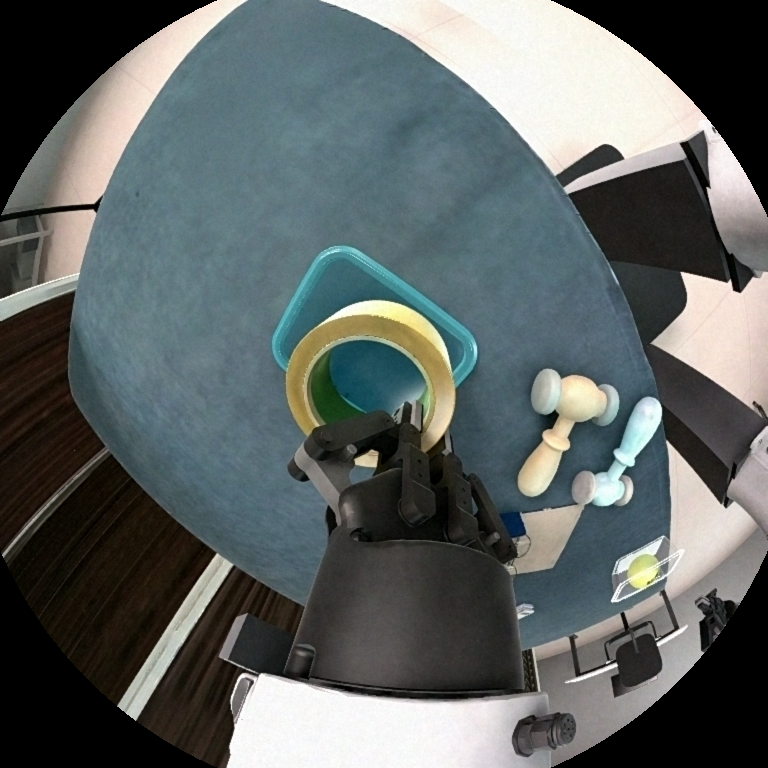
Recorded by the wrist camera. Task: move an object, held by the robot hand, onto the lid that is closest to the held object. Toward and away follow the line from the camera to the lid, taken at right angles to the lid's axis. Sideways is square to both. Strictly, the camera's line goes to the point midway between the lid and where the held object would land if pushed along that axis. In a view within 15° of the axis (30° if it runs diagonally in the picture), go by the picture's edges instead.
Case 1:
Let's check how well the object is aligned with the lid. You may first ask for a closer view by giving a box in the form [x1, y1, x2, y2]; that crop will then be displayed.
[220, 160, 560, 500]
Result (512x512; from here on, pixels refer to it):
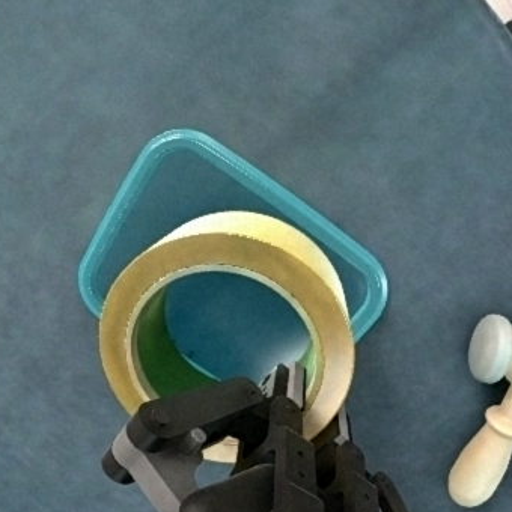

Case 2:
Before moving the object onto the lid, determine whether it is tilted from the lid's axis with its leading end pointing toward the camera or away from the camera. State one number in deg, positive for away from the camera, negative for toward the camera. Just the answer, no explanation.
0

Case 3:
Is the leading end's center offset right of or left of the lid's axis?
right

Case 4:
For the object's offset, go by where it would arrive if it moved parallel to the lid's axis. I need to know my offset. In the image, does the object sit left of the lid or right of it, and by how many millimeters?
Right of it, 13.3 mm

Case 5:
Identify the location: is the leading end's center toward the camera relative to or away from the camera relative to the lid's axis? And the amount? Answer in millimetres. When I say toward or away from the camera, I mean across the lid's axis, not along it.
away, 8.1 mm
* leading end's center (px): (238, 318)
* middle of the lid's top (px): (222, 289)
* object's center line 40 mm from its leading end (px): (223, 354)
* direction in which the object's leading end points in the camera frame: [0.13, -0.43, 0.90]
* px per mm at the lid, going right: 2.0
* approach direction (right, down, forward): [0.13, -0.42, 0.90]
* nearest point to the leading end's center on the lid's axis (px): (220, 292)
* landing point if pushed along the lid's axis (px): (239, 314)
